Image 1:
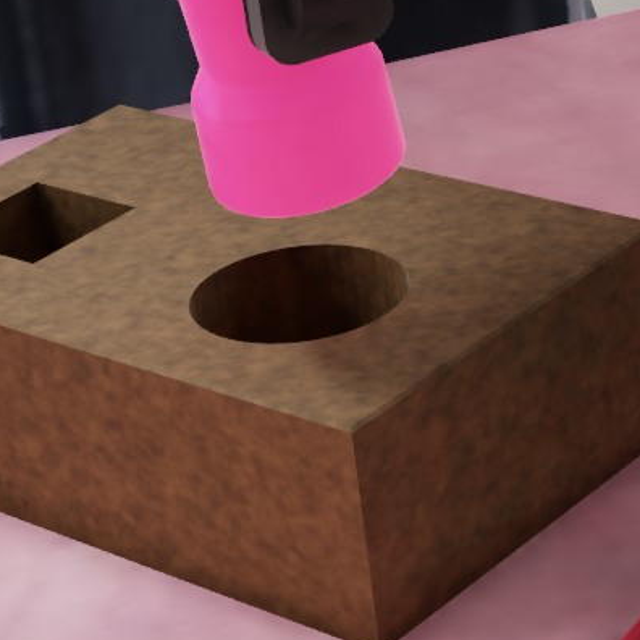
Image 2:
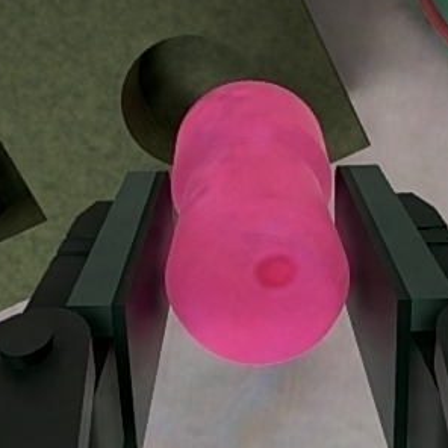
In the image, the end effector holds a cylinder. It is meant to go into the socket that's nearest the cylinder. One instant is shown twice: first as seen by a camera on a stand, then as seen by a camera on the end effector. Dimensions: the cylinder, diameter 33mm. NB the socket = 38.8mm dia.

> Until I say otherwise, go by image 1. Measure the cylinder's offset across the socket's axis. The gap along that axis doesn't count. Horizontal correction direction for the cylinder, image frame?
left
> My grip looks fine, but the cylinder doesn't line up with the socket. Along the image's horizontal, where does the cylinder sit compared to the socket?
To the right of it.
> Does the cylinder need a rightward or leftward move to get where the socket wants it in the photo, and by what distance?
Leftward, 5 mm
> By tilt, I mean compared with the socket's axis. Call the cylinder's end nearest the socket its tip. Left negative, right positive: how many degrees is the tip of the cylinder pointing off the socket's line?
6°
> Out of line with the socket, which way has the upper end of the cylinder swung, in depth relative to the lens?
Toward the lens
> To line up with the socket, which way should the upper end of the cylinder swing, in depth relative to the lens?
Away from the lens
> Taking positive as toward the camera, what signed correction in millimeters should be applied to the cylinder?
-15 mm
